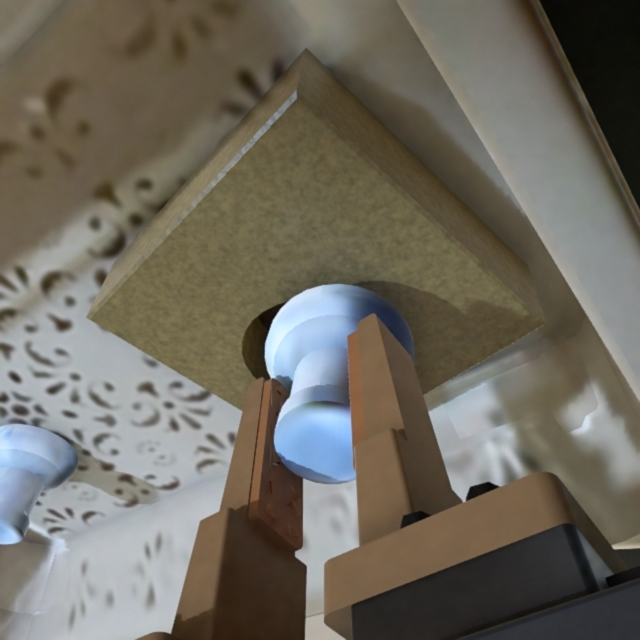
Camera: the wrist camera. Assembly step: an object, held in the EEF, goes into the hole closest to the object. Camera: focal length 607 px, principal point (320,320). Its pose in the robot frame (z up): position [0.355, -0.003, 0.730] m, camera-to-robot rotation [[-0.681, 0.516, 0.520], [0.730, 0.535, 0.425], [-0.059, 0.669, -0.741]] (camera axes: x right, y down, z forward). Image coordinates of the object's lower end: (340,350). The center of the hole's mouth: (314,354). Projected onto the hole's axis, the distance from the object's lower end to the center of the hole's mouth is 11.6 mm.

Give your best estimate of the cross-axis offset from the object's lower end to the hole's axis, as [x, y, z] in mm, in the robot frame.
[14.6, 4.2, 0.0]
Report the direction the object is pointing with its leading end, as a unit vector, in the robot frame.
[0.14, 0.20, -0.97]
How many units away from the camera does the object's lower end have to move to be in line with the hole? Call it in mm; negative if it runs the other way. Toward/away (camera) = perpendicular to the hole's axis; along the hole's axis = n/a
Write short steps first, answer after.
Leading end at (340,350), hole at (314,354)
Gap along the axis ≈ 11.6 mm
Pushed straight in, it lands at (341,316)
Its miss has a component of 39.8 px closer to the camera
Scale that way ≈ 2.88 px/mm
Offset = 39.8 / 2.88 = 13.8 mm
=> 13.8
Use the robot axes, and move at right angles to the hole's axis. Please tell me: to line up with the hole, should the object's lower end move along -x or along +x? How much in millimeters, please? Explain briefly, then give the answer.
Move right ≈ -6.3 mm, along [-0.65, 0.76, 0.00]
Move farther from the camera ≈ 13.8 mm, along [0.76, 0.65, 0.00]
x: -6.3 × -0.65 + 13.8 × 0.76 = 14.6 mm
=> +x, 14.6 mm
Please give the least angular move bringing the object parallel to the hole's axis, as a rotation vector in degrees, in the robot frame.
[-11, 8, 0]
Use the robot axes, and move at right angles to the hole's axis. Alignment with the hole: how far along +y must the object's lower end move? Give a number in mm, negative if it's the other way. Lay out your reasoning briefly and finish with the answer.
Move right ≈ -6.3 mm, along [-0.65, 0.76, 0.00]
Move farther from the camera ≈ 13.8 mm, along [0.76, 0.65, 0.00]
y: -6.3 × 0.76 + 13.8 × 0.65 = 4.2 mm
=> 4.2
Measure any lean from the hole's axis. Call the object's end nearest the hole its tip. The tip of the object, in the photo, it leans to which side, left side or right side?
right
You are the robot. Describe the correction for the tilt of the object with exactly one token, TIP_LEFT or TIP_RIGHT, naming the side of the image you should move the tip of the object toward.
TIP_LEFT
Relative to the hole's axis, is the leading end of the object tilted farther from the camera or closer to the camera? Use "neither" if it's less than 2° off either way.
Farther
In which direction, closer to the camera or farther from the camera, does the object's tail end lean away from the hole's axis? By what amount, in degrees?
Closer, 14°
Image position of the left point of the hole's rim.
(241,349)
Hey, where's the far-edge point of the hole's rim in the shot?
(311,402)
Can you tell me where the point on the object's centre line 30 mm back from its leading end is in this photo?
(328,433)
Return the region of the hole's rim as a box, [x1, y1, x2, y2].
[241, 299, 386, 402]
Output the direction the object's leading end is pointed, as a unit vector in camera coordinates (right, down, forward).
[0.10, -0.47, 0.88]
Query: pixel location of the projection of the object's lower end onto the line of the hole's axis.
(310,388)
